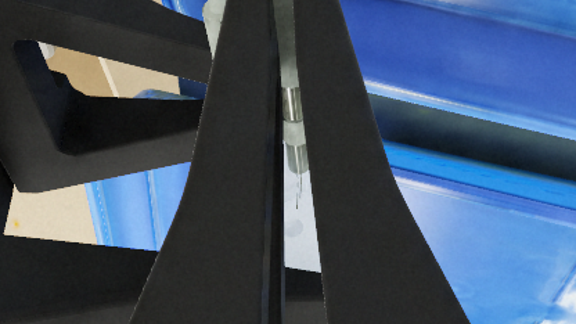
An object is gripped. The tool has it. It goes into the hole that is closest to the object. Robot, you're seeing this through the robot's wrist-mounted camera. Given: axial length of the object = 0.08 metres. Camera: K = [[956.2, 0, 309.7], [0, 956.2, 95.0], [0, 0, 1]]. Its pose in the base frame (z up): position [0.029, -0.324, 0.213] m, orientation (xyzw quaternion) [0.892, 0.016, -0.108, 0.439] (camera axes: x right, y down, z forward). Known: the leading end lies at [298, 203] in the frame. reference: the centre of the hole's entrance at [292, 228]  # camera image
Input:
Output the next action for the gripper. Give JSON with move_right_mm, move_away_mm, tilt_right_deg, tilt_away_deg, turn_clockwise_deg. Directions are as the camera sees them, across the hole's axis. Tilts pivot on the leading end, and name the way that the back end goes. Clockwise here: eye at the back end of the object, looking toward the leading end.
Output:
{"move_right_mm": -1.7, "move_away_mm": -2.7, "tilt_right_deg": -1, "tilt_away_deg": 1, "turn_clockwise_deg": 0}
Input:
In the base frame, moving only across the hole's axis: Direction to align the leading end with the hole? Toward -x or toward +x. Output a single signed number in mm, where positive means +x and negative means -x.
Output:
-0.6
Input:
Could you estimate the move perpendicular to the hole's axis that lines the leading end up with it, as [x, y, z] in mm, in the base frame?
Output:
[-0.6, 0.0, 3.1]
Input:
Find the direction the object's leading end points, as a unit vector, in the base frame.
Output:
[-0.03, -1.00, -0.01]
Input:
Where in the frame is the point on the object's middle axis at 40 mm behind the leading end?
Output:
[282, 44]
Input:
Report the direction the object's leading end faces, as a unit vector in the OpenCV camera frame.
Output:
[0.04, 0.60, 0.80]
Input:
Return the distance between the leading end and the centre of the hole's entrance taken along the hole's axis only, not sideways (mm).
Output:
2.9 mm
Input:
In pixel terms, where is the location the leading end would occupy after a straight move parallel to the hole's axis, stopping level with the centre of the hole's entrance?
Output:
[300, 212]
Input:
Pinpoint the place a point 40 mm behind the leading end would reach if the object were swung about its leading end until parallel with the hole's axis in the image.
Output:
[275, 41]
